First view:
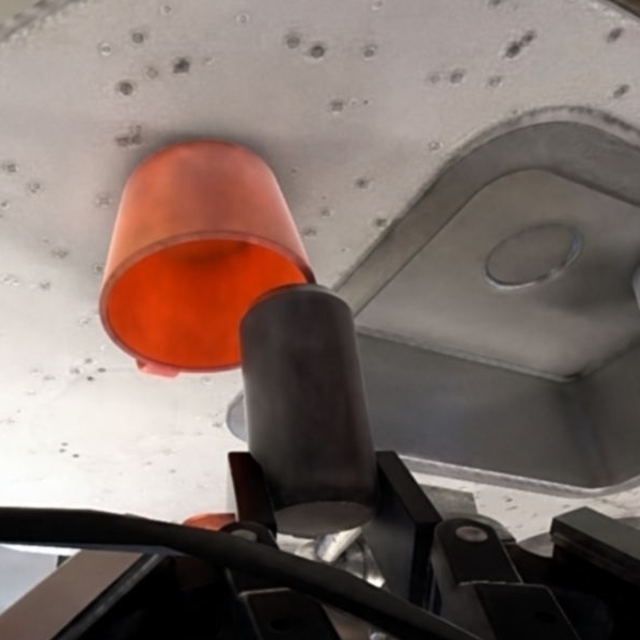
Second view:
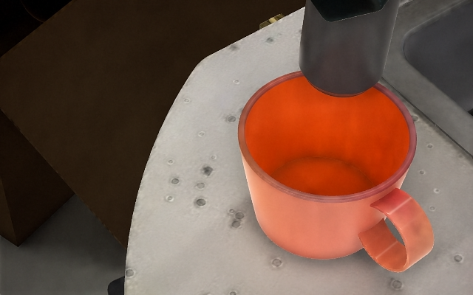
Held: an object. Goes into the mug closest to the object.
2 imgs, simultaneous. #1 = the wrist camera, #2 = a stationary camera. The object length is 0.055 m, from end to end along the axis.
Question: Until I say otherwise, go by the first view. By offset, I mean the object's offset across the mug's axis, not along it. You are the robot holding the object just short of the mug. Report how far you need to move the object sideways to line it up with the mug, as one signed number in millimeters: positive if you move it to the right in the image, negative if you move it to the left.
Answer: -22 mm
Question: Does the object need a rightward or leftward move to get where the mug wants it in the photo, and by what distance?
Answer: Leftward, 22 mm
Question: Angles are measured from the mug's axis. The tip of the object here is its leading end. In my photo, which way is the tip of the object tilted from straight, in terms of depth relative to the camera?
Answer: Toward the camera
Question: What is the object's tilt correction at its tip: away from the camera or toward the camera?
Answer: The tip needs 4° away from the camera.
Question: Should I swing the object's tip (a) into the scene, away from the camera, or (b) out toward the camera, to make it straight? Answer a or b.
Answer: a
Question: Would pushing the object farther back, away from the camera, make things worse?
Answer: No
